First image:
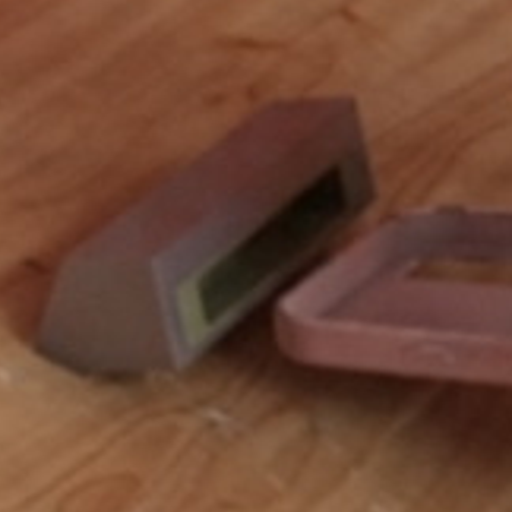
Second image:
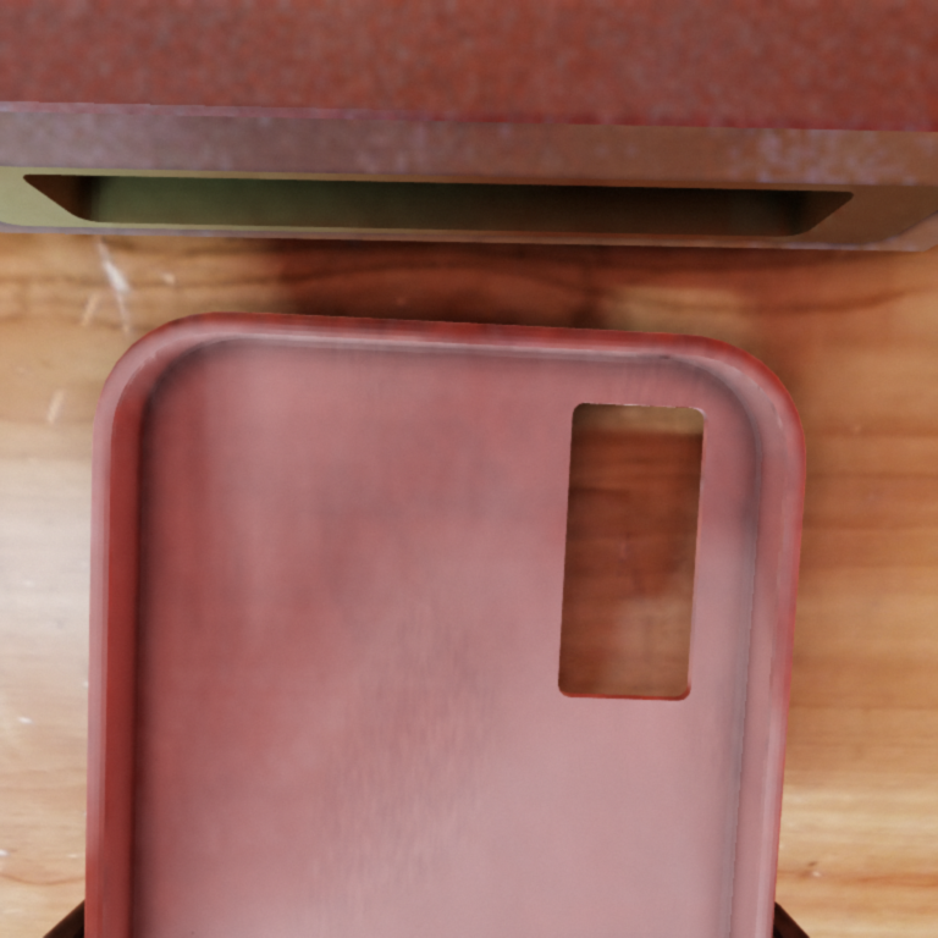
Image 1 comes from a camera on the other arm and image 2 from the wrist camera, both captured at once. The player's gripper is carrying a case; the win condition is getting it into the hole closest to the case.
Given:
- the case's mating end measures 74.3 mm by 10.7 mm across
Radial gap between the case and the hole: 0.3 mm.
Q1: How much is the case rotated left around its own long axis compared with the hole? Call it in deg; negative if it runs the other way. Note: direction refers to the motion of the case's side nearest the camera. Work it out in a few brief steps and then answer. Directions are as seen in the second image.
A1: Across its leading end, its midline runs from (181, 313) to (732, 341)
Matched to the hole, that would run from (183, 314) to (734, 340)
So it's rolled about 1° right
Answer: -1
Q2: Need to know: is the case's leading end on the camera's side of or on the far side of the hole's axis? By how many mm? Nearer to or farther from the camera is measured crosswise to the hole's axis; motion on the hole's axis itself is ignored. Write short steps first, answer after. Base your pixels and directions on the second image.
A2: The second image: leading end at (459, 327), hole at (442, 208)
The first image: leading end at (330, 278), hole at (275, 242)
Let g be the gap along the axis, d the offset away from the second image's camera, and s the offset to the right in the second image
s ≈ 2.1 mm
In the second image it looks 12.2 mm out along the axis: 0.93 g + 0.37 d - 0.01 s = 12.2
In the first image it looks 8.4 mm across the axis (down is positive): 0.94 d - 0.33 s = 8.4
Solving: g = 9.3 mm, d = 9.7 mm
Answer: 9.7 mm to the far side
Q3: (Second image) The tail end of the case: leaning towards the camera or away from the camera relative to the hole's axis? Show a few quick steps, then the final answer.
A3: Leading end at (459, 327)
50 mm back along its center line: (440, 772)
If it were straight, that would be at (451, 790)
The difference has a component of 16.6 px away from the camera
At about 3.61 px/mm, that's 16.6 / 3.61 = 4.6 mm
Its tail end leans asin(4.6 / 50) = 5° that way, so its leading end points towards the camera
Answer: Away
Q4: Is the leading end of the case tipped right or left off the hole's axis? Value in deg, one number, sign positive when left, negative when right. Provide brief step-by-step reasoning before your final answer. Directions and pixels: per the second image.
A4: Leading end at (459, 327)
50 mm back along its center line: (440, 772)
If it were straight, that would be at (451, 790)
The difference has a component of 11.6 px left
At about 9.07 px/mm, that's 11.6 / 9.07 = 1.3 mm
Its tail end leans asin(1.3 / 50) = 1° that way, so its leading end points right
Answer: -1
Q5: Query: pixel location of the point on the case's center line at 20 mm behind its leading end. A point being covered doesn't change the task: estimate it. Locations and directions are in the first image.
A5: (427, 286)
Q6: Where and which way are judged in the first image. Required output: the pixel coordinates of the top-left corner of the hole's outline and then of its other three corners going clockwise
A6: (195, 279), (338, 161), (348, 207), (207, 328)
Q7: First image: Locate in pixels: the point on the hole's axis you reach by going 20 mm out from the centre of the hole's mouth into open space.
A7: (369, 240)
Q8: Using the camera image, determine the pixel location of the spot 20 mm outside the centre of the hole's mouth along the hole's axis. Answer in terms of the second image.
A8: (438, 414)
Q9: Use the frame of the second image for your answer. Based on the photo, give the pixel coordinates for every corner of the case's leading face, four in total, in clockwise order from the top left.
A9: (162, 305), (751, 335), (714, 346), (198, 320)
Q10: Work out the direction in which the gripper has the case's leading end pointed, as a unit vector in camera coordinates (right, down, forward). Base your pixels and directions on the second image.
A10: [0.05, -1.00, -0.06]
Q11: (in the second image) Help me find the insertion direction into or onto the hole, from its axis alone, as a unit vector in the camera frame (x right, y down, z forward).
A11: [0.02, -1.00, 0.03]
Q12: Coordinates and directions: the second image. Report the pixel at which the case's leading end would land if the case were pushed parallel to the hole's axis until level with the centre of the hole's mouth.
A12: (461, 243)
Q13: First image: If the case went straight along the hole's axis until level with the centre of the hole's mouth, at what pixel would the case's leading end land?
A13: (287, 279)
